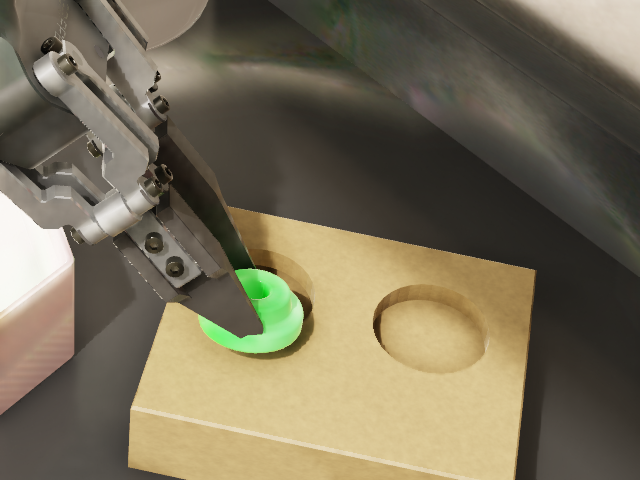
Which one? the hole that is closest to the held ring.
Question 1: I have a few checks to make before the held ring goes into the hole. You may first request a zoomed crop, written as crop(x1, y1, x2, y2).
crop(60, 150, 390, 480)
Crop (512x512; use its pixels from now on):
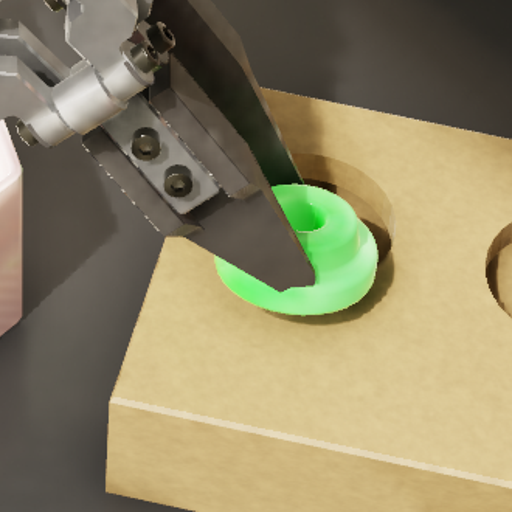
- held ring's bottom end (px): (294, 267)
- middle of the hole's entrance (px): (305, 219)
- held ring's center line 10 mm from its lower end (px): (300, 227)
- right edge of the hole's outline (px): (396, 230)
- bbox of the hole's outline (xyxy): [214, 153, 396, 287]
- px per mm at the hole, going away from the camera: 3.5
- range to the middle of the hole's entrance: 49.8 cm
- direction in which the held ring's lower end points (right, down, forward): [-0.14, 0.83, 0.54]
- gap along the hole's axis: 5 mm
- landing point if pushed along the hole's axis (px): (292, 284)
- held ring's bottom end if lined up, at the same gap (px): (307, 201)
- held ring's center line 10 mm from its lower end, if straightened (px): (298, 234)
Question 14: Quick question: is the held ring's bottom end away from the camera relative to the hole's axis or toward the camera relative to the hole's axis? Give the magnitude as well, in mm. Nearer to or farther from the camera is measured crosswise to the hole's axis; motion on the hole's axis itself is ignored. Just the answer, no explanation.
19 mm toward
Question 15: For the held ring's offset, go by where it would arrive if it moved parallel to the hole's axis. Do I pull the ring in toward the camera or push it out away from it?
Push it out away from the camera, 19 mm.
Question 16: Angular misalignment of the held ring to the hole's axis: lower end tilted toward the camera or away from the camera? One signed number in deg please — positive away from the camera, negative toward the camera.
-12.3
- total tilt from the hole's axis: 12.3 deg
